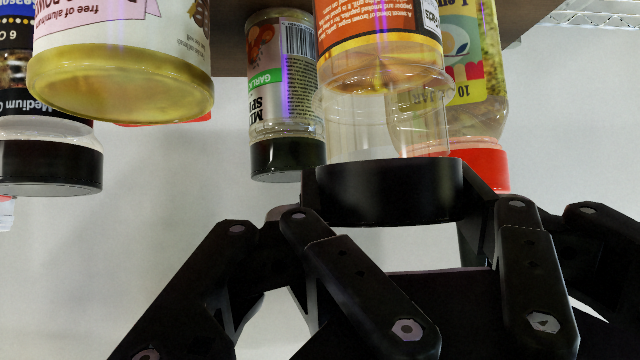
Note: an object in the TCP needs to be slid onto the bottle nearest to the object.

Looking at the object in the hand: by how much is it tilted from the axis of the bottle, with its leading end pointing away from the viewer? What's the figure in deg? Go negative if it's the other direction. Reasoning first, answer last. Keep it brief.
If it were straight, the object would be seen about 79° from end-on
It's seen about 86° from end-on
Its back end leans 86 - 79 = 7° away from the viewer, so its leading end points toward the viewer
Final answer: -7
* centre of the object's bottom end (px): (386, 164)
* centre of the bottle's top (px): (382, 108)
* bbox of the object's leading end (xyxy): [315, 156, 460, 169]
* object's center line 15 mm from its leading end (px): (388, 202)
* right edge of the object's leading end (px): (460, 159)
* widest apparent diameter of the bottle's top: 137 px
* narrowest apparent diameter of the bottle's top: 44 px
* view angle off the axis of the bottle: 72°
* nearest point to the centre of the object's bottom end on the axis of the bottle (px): (387, 162)
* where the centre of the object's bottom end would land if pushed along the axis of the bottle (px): (381, 110)
